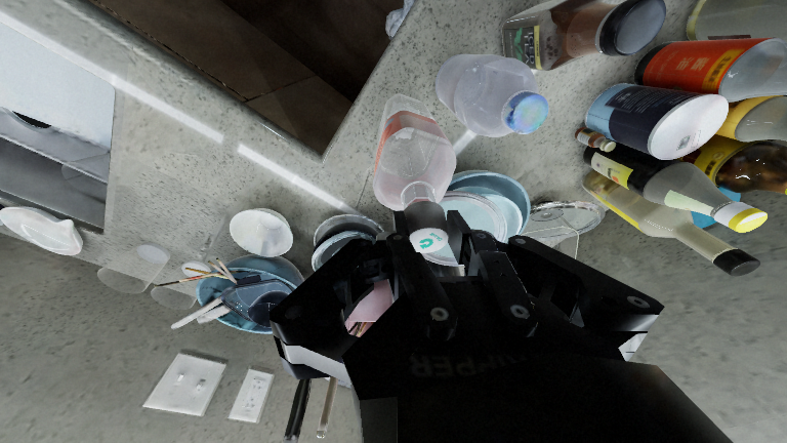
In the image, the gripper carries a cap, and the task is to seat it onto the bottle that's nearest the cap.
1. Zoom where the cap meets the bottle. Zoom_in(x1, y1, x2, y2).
zoom_in(360, 160, 470, 270)
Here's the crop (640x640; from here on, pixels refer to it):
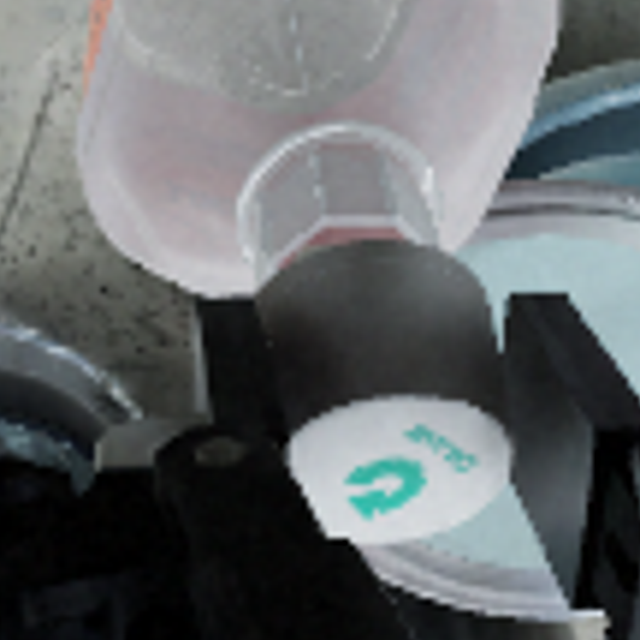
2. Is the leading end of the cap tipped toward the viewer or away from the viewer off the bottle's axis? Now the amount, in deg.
Toward, 13 degrees
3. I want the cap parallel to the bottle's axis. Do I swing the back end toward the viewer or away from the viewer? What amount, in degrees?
Toward, 13 degrees
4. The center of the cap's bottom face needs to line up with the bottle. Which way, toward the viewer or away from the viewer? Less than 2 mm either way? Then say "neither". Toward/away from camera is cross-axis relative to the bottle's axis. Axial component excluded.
Away
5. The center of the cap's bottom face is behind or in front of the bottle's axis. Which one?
In front
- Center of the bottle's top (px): (352, 296)
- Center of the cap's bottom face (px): (363, 329)
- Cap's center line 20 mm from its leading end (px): (382, 454)
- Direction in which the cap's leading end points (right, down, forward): [-0.04, -0.75, 0.66]
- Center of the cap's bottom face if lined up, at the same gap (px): (369, 379)
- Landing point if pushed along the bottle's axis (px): (346, 247)
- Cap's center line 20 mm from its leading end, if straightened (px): (383, 427)
